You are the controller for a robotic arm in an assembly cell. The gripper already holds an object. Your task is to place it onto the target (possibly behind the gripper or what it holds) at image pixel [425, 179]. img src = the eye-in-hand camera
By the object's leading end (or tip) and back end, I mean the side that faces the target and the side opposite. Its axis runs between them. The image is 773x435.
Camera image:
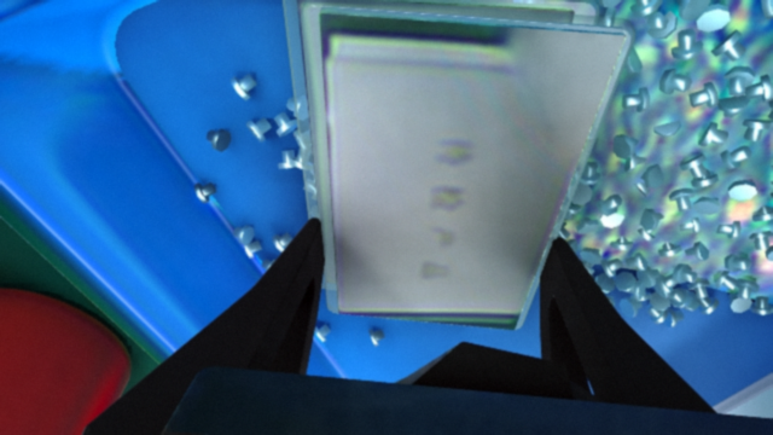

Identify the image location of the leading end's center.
(439, 203)
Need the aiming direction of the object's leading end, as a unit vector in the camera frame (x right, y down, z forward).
[0.09, -0.74, 0.67]
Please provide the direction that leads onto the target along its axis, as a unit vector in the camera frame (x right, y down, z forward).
[0.11, -0.67, 0.73]
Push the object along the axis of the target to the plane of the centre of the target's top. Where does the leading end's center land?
(441, 181)
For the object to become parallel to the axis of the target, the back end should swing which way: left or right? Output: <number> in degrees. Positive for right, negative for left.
-1
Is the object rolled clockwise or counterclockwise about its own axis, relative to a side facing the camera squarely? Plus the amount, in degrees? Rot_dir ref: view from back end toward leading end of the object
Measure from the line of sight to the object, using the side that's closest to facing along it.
clockwise, 4 deg
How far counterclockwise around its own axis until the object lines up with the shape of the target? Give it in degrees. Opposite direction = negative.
2
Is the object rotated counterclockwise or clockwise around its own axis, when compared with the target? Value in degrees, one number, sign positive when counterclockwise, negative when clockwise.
-2
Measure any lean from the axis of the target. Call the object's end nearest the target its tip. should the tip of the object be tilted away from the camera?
yes
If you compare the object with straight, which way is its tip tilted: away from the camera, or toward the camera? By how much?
Toward the camera, 6 degrees
